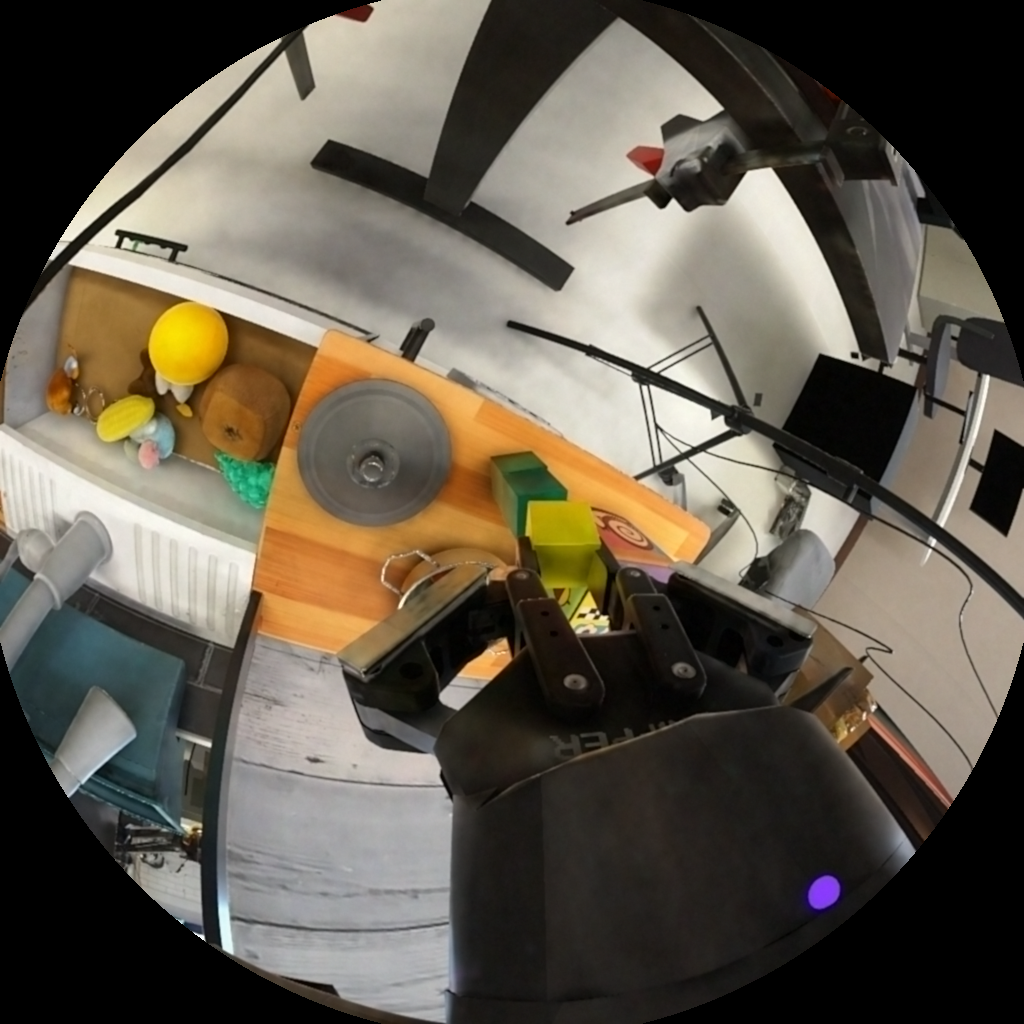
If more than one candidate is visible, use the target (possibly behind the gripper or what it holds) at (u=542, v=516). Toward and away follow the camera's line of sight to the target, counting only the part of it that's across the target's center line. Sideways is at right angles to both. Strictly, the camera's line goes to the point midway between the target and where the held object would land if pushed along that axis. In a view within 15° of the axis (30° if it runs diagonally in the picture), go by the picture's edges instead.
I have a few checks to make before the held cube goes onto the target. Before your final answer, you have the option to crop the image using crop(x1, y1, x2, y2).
crop(460, 440, 610, 590)
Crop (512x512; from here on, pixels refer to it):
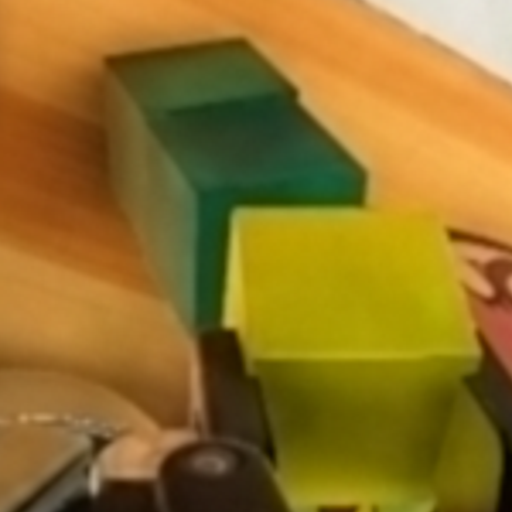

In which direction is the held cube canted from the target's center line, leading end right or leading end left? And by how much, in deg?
Right, 19°

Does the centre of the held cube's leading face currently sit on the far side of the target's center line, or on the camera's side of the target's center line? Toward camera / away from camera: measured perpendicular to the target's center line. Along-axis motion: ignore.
Camera's side

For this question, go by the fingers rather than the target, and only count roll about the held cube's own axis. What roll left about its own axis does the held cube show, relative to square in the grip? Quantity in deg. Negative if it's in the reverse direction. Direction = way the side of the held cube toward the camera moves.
-1
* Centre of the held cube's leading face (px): [325, 287]
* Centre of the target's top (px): [281, 261]
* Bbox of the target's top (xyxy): [192, 169, 371, 350]
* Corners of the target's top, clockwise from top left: [196, 192], [371, 169], [357, 322], [192, 350]
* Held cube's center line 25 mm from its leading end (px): [348, 417]
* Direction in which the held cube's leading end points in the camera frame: [-0.03, -0.66, 0.75]
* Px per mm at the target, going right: 6.2
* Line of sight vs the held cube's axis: 44°
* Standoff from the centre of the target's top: 20 mm
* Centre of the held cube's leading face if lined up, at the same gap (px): [330, 326]
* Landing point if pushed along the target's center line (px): [275, 223]
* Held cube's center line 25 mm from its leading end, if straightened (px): [400, 384]
